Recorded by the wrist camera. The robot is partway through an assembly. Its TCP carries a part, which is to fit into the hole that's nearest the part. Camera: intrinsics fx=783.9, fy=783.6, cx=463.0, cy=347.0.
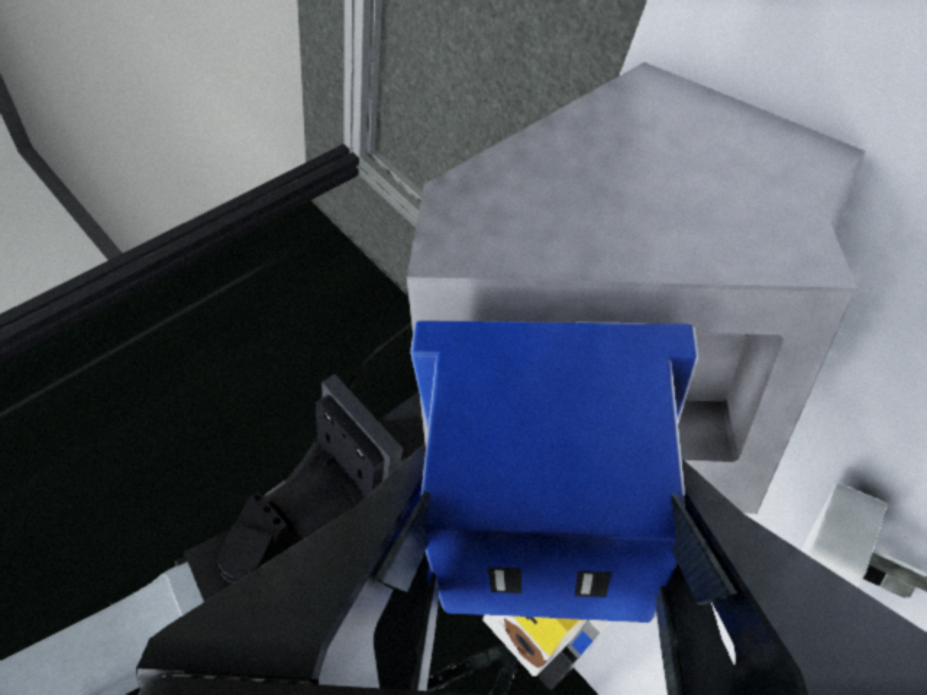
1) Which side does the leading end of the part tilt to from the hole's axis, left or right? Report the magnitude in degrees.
right, 1 degree

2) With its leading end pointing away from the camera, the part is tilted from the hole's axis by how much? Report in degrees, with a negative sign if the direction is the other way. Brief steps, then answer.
If it were straight, the part would be seen about 49° from end-on
It's seen about 57° from end-on
Its tail end leans 57 - 49 = 8° away from the camera, so its leading end points toward the camera
Final answer: -8

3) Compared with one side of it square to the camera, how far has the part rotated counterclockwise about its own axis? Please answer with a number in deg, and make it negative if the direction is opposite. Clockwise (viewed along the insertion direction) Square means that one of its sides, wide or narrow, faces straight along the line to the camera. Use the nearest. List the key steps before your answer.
Across its leading end, its midline runs from (426, 380) to (676, 385)
Square to the camera, that would run from (427, 381) to (677, 384)
So it's rolled about 1° clockwise
Final answer: -1

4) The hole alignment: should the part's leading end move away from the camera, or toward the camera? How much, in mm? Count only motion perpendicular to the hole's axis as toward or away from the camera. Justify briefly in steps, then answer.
Leading end at (549, 382), hole at (642, 400)
Gap along the axis ≈ 13.4 mm
Pushed straight in, it lands at (549, 338)
Its miss has a component of 66.6 px toward the camera
Scale that way ≈ 2.82 px/mm
Offset = 66.6 / 2.82 = 23.6 mm
Final answer: away, 23.6 mm
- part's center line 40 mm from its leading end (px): (548, 561)
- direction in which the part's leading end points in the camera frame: [0.07, -0.81, 0.58]
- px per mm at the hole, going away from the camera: 2.6
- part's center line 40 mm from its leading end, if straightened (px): (550, 547)
